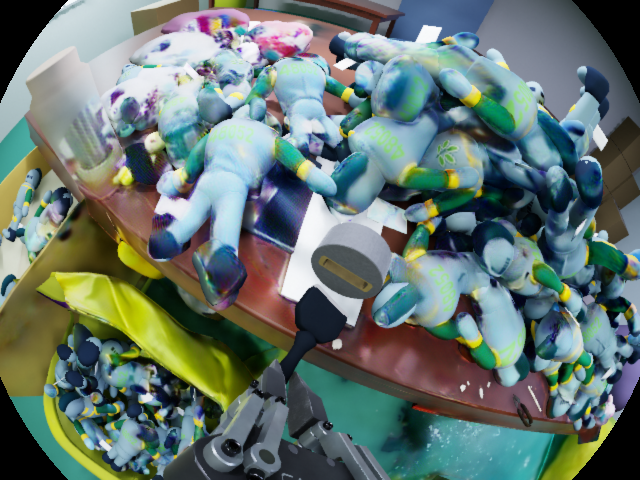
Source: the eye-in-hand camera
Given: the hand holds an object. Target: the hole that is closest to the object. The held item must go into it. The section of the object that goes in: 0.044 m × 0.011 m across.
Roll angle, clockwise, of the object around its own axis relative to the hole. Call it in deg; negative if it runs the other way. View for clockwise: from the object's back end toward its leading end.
21
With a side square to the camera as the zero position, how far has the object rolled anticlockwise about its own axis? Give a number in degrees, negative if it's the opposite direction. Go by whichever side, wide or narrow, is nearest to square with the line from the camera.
-25
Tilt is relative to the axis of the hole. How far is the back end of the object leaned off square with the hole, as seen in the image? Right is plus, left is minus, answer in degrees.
-4°
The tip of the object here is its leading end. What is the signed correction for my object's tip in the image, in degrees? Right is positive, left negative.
-4°
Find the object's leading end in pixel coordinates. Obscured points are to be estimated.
(331, 300)
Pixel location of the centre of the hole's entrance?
(345, 274)
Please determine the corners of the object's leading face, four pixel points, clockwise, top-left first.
(311, 284), (317, 282), (349, 315), (343, 316)
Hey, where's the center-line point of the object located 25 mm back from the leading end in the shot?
(316, 322)
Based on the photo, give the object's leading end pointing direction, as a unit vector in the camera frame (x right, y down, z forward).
[0.50, -0.59, 0.64]
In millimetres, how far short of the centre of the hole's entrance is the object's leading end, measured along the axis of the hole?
32 mm
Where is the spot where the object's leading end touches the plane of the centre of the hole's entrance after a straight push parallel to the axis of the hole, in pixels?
(345, 274)
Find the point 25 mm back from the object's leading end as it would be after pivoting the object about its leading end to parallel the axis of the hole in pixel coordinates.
(318, 323)
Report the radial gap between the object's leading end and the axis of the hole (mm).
0 mm
